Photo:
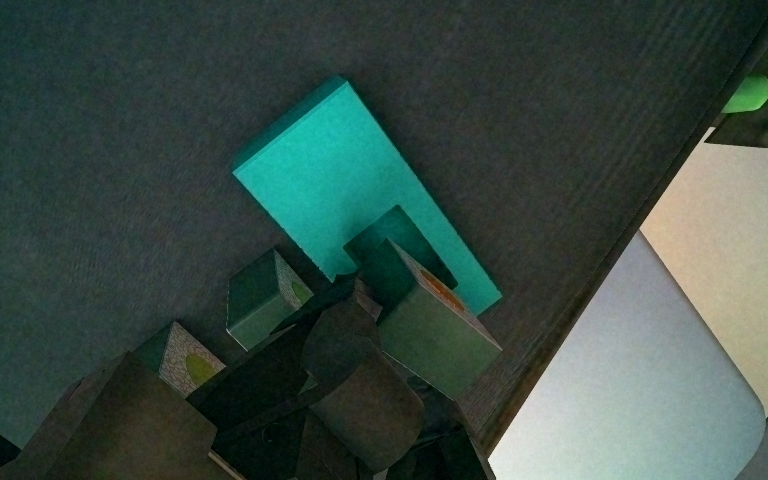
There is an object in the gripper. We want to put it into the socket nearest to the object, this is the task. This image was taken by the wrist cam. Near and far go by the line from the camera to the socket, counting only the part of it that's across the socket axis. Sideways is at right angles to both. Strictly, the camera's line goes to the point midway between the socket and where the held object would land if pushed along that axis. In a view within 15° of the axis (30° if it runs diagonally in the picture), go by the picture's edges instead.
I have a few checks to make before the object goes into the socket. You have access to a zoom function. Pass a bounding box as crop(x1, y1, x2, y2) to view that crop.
crop(270, 180, 540, 450)
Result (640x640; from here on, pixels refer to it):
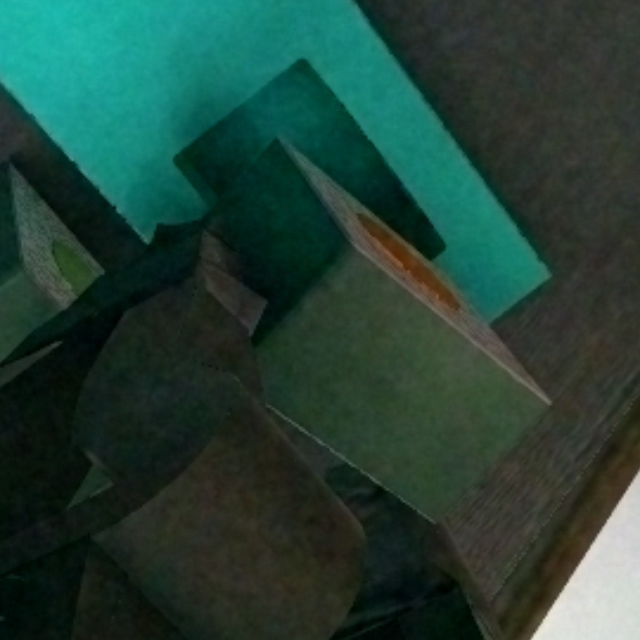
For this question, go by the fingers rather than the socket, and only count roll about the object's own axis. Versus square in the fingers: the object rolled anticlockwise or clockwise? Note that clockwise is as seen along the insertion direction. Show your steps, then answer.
Across its leading end, its midline runs from [269, 312] to [366, 207]
Square in the fingers, that would run from [258, 302] to [376, 218]
So it's rolled about 13° anticlockwise
Answer: anticlockwise
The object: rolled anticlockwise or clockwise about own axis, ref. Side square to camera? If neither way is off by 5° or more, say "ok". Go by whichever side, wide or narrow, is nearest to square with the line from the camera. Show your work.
Across its leading end, its midline runs from [269, 312] to [366, 207]
Square to the camera, that would run from [255, 298] to [379, 222]
So it's rolled about 18° anticlockwise
Answer: anticlockwise
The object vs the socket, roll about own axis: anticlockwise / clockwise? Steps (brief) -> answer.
Across its leading end, its midline runs from [269, 312] to [366, 207]
Matched to the socket, that would run from [260, 304] to [374, 215]
So it's rolled about 11° anticlockwise
Answer: anticlockwise
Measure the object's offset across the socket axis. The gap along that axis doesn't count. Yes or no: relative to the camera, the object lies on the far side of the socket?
Yes
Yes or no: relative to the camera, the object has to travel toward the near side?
Yes
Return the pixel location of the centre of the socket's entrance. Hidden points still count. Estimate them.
[315, 205]
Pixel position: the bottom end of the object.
[317, 260]
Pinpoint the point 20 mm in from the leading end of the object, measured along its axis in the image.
[357, 326]
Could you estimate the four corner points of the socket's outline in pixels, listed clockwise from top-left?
[168, 160], [305, 54], [450, 246], [324, 342]
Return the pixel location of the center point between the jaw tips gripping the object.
[278, 342]
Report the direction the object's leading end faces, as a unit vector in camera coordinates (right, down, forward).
[-0.23, -0.34, 0.91]
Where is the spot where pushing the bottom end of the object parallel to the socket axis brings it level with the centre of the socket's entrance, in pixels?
[311, 249]
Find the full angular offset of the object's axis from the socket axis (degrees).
1°
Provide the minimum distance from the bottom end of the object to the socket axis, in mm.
7.1 mm
